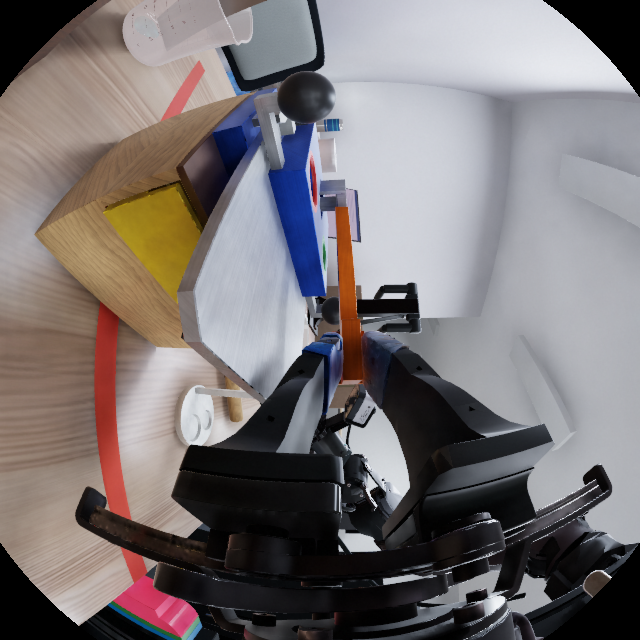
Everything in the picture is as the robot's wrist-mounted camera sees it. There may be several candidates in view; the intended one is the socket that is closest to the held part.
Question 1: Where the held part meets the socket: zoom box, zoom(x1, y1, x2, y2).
zoom(280, 170, 380, 270)
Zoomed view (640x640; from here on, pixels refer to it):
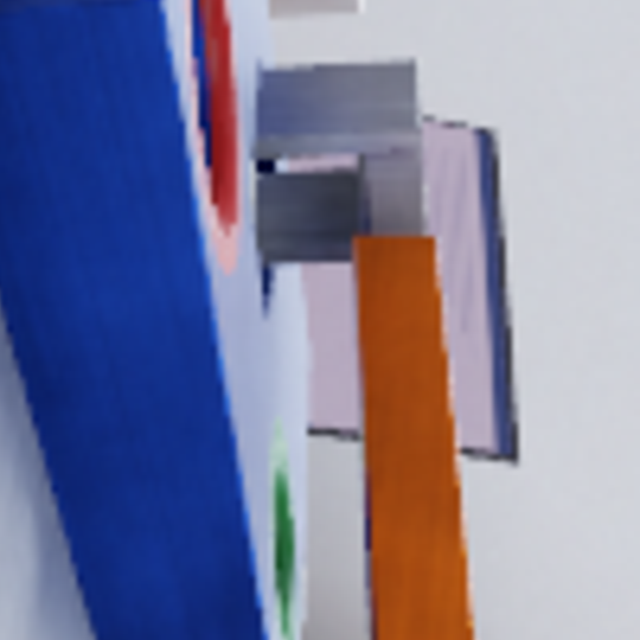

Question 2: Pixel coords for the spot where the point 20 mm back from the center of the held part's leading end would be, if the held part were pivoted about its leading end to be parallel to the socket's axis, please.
[396, 380]

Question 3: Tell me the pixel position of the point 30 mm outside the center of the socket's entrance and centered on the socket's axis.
[294, 396]

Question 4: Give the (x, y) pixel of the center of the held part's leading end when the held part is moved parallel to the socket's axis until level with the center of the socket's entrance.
[392, 219]

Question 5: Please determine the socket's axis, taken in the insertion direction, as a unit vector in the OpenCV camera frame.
[0.04, -0.87, 0.50]

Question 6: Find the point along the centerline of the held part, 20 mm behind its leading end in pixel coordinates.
[404, 411]

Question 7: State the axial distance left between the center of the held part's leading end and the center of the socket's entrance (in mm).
5.2

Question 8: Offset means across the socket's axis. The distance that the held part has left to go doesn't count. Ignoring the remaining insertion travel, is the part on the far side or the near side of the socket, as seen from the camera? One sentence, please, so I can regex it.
It is on the far side.

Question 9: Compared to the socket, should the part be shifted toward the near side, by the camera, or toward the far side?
Toward the near side, 2.1 mm.

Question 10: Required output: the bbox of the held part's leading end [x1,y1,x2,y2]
[352, 231, 436, 267]

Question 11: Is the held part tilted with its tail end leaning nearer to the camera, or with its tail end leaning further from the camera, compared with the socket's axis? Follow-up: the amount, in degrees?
12° further

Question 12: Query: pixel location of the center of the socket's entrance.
[302, 201]

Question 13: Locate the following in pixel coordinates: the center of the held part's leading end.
[393, 249]

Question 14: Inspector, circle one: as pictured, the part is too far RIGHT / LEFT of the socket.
Right

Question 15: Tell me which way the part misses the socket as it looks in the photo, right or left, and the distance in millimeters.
Right, 8.9 millimeters

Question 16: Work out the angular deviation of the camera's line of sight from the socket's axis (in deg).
35

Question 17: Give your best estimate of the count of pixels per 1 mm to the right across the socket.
10.2
